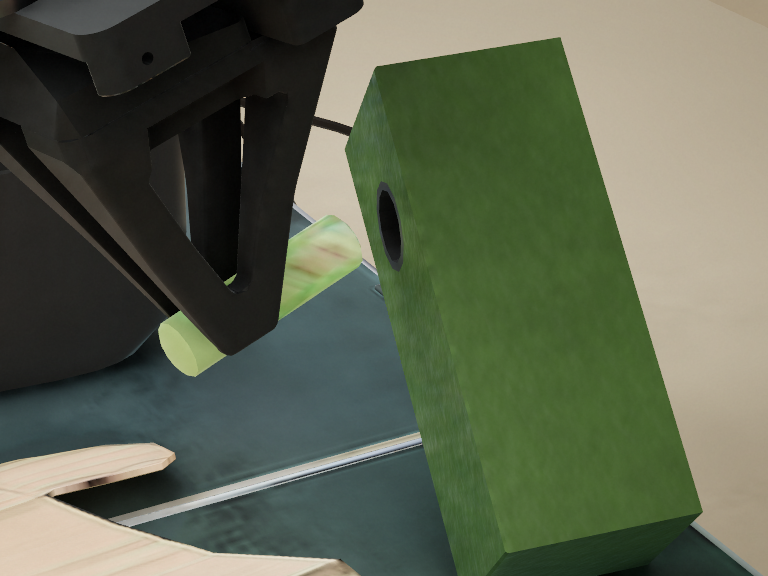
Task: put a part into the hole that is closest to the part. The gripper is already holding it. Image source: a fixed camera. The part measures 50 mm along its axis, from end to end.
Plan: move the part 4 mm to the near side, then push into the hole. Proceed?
Not yet. Tilt the part's back end 21° toward the top of the picture and 14° to the far side, pivoting on its leading end. Then make that move, and push it straight in.
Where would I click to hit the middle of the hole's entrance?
(389, 226)
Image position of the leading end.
(345, 238)
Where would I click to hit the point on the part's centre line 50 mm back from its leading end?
(174, 352)
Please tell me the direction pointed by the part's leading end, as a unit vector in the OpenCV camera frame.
[0.75, -0.51, 0.43]
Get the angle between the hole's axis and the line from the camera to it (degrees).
76°
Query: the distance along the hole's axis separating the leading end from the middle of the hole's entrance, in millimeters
10 mm
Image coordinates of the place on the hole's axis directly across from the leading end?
(349, 233)
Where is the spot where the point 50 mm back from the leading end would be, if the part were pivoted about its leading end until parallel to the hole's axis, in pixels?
(131, 276)
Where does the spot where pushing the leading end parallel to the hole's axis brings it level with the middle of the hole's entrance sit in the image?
(385, 231)
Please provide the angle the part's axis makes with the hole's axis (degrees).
25°
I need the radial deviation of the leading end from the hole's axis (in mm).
5 mm
